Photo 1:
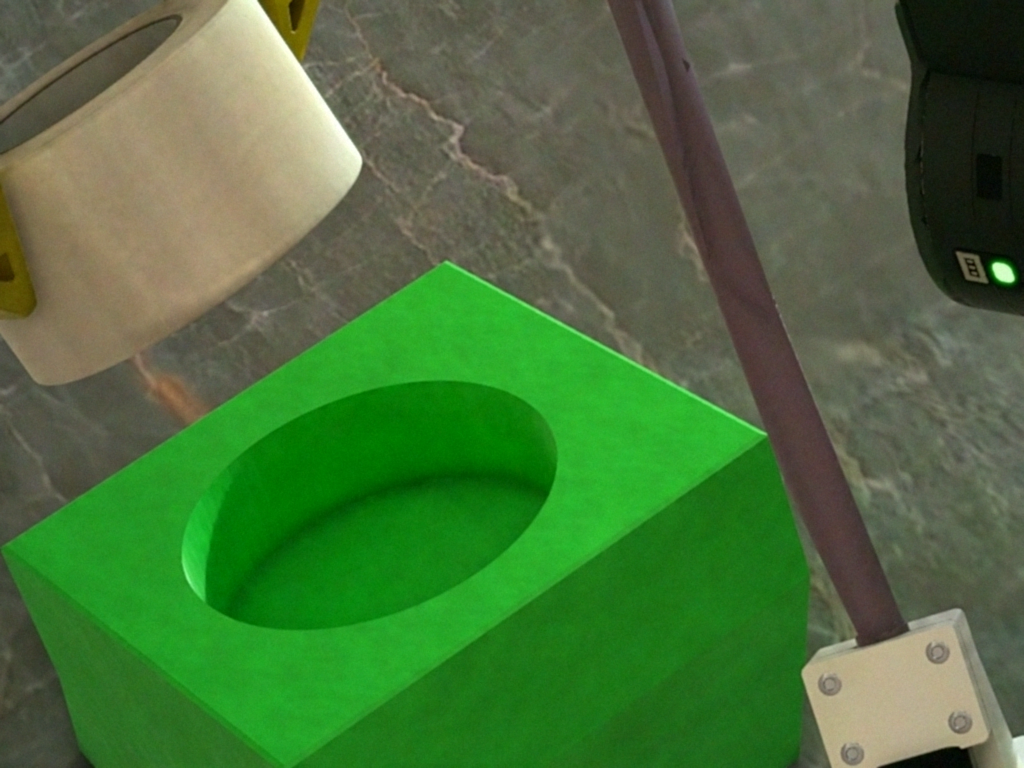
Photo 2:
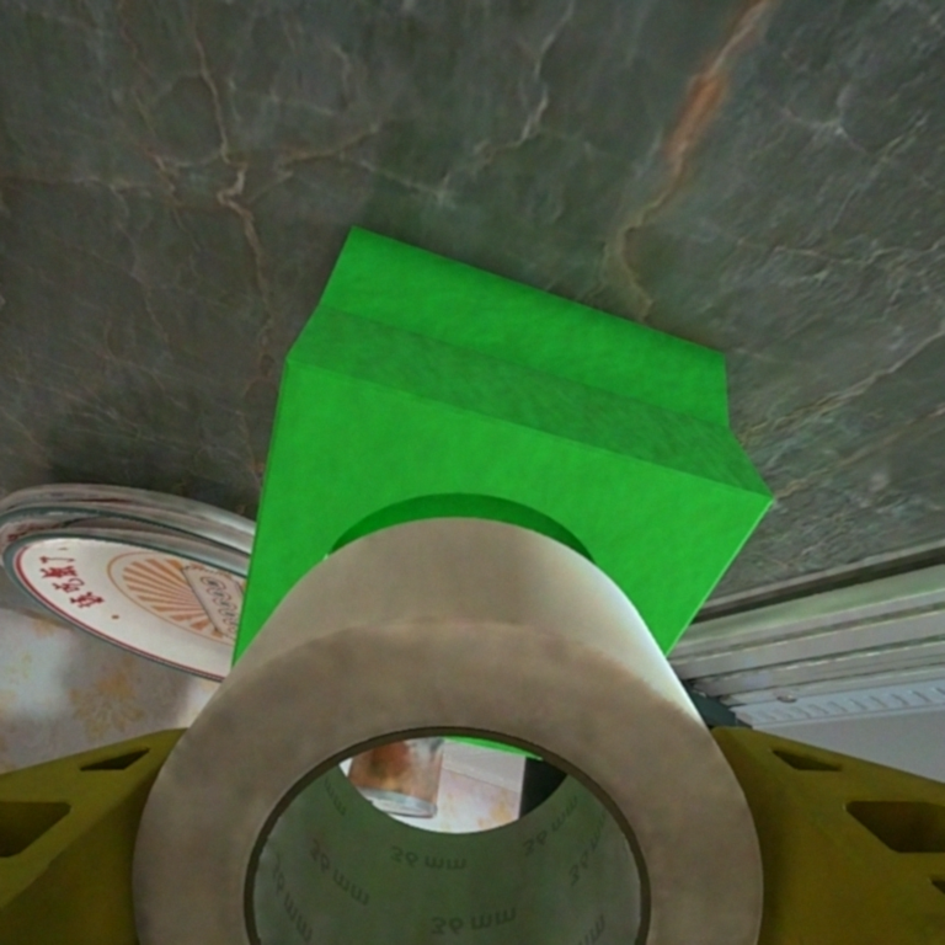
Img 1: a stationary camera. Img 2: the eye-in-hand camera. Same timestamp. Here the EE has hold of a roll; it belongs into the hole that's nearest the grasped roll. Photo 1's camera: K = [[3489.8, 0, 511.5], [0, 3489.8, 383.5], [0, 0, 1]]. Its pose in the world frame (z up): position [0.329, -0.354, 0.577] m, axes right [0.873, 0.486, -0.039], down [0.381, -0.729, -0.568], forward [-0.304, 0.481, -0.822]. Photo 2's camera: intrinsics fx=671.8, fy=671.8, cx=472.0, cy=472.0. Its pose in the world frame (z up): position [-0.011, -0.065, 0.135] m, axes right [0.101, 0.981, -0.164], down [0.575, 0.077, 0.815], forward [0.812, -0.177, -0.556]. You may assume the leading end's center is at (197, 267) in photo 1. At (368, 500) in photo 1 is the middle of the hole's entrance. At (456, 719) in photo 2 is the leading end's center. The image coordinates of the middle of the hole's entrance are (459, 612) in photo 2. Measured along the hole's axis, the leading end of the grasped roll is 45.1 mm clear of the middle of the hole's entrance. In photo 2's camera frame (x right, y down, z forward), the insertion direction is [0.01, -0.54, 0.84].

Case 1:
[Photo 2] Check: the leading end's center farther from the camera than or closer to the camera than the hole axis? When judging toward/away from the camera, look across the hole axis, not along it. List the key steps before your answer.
Photo 2: leading end at (456, 719), hole at (459, 612)
Photo 1: leading end at (197, 267), hole at (368, 500)
Let g be the gap along the axis, d the offset away from photo 2's camera, and s the offset to the right in photo 2
s ≈ 0.1 mm
In photo 2 it looks 16.6 mm out along the axis: 0.7 g + 0.71 d = 16.6
In photo 1 it looks 46.8 mm out along the axis: 0.83 g - 0.44 d + 0.34 s = 46.8
Solving: g = 45.1 mm, d = -21.1 mm
Answer: closer
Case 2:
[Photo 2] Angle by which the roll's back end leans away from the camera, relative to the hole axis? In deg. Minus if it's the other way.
-21
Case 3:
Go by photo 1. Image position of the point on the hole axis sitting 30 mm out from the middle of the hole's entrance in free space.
(314, 360)
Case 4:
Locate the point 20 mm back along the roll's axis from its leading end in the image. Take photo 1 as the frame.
(130, 170)
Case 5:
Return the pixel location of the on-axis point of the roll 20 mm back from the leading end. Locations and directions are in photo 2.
(452, 805)
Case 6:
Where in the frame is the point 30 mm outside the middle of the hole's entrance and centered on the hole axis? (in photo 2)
(455, 722)
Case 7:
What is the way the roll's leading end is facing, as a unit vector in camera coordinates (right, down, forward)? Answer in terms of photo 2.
[0.00, -0.19, 0.98]
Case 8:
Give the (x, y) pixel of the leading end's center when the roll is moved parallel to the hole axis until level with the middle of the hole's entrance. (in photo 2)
(462, 541)
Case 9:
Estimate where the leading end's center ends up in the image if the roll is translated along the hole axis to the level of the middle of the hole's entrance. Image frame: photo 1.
(281, 476)
